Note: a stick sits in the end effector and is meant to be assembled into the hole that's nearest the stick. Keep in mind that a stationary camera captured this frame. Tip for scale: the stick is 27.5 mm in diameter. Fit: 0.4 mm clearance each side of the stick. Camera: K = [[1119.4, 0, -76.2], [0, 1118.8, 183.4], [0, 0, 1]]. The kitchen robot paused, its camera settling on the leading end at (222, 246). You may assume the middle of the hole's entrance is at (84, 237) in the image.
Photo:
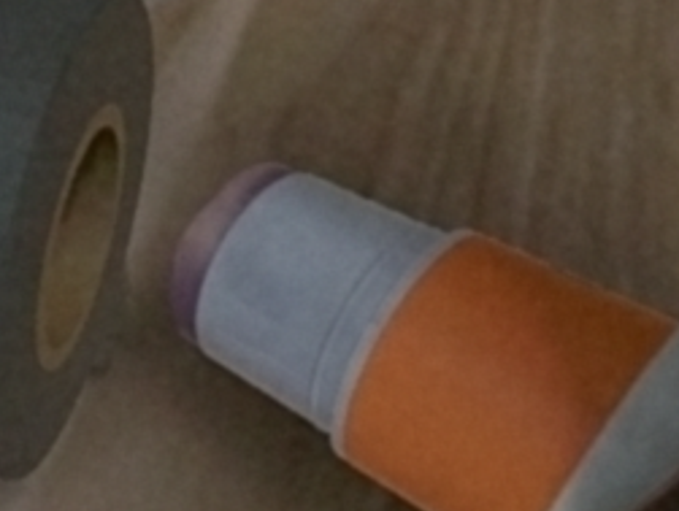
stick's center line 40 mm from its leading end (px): (560, 428)
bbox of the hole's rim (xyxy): [44, 125, 118, 349]
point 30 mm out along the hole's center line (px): (337, 300)
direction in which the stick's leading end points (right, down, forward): [-0.63, -0.40, 0.66]
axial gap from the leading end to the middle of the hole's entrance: 16 mm
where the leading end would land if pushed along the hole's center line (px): (93, 215)
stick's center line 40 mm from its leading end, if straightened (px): (598, 335)

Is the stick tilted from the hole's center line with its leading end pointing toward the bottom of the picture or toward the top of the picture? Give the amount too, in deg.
up, 13.9°

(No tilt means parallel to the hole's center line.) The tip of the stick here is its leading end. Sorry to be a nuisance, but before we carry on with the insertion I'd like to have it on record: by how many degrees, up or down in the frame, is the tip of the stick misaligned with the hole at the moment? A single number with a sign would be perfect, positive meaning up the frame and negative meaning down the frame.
+13.9°

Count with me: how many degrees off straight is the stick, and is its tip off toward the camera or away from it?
22.0 degrees, away from the camera.
